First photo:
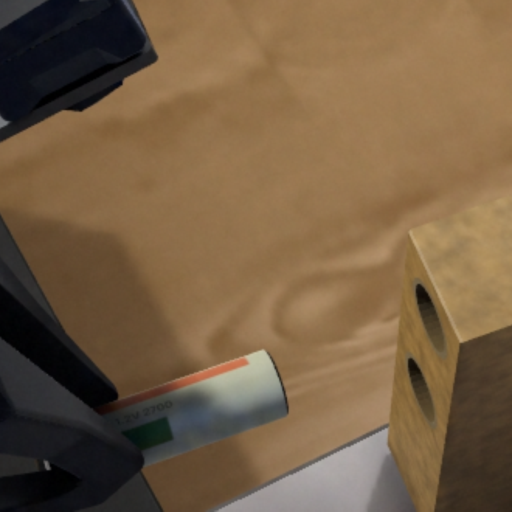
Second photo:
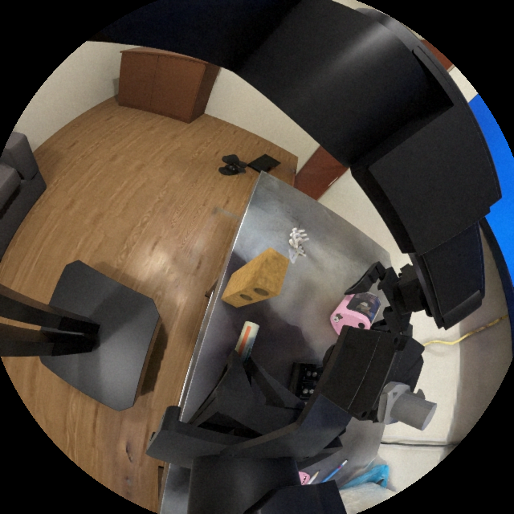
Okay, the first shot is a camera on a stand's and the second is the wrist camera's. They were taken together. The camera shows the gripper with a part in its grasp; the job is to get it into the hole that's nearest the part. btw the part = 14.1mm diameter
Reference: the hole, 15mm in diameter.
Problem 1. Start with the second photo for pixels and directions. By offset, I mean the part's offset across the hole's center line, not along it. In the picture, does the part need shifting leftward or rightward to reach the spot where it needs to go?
It needs shifting leftward.

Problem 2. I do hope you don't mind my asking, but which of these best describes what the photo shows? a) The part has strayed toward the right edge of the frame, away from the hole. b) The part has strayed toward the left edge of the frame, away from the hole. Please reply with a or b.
a
